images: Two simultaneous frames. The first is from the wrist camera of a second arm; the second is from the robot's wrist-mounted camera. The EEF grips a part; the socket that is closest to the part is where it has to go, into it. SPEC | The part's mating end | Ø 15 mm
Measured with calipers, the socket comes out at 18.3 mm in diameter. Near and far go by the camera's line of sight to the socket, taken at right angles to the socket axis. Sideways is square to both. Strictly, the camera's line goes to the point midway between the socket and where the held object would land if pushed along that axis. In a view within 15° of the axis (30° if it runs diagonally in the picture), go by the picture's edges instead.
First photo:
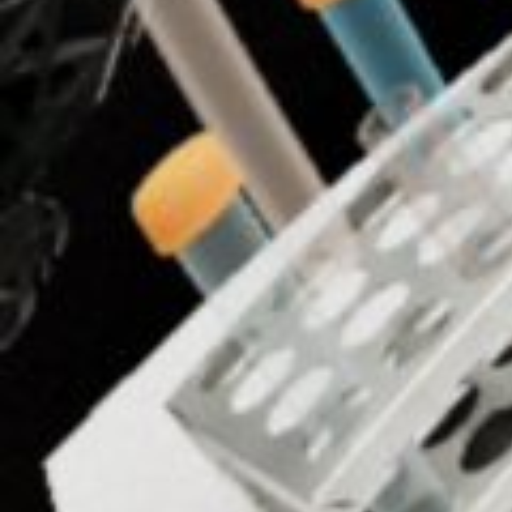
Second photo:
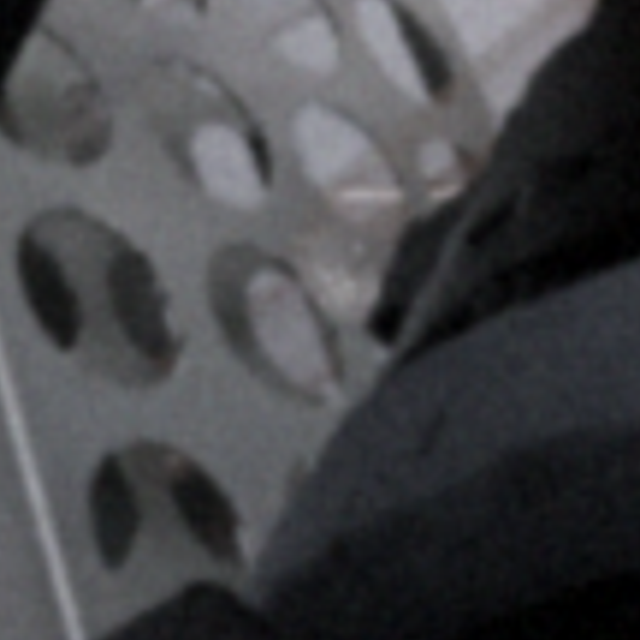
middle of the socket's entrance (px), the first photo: [335, 297]
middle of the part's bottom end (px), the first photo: [345, 281]
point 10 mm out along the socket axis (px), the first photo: [310, 262]
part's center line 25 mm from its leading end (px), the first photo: [285, 189]
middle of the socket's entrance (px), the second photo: [278, 324]
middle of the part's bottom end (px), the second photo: [317, 289]
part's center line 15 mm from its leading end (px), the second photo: [424, 201]
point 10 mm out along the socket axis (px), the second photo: [352, 267]
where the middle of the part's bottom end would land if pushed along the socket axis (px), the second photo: [300, 303]
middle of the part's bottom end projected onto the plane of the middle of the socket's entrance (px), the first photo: [351, 289]
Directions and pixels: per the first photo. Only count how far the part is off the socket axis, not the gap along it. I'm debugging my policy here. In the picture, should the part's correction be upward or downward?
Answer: Downward
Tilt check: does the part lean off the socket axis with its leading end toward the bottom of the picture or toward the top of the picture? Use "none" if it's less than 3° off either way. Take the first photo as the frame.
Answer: none
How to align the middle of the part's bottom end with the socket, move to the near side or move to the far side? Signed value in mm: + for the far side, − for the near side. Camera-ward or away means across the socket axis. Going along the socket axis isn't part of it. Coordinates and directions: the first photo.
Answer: 3.9
